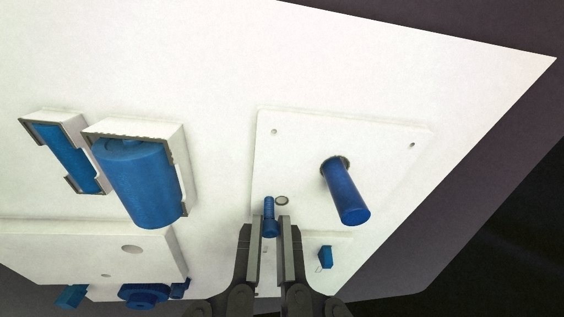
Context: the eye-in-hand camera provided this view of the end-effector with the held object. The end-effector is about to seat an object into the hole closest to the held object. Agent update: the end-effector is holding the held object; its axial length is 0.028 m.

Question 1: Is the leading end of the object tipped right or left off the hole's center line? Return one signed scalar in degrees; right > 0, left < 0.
0

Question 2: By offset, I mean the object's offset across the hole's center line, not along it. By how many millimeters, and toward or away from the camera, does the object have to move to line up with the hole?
3.7 mm away from the camera.

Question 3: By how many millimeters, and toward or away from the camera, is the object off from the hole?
3.7 mm toward the camera.

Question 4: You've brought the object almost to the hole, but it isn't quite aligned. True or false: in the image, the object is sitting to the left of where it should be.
True
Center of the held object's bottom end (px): (269, 199)
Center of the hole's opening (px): (281, 200)
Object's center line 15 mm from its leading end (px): (269, 216)
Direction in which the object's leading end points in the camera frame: [-0.07, -0.65, 0.75]
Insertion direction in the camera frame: [-0.06, -0.61, 0.79]
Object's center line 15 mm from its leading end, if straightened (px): (269, 215)
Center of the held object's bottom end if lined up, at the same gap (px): (281, 201)
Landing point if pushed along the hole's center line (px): (269, 198)
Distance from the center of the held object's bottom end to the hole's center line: 10.3 mm
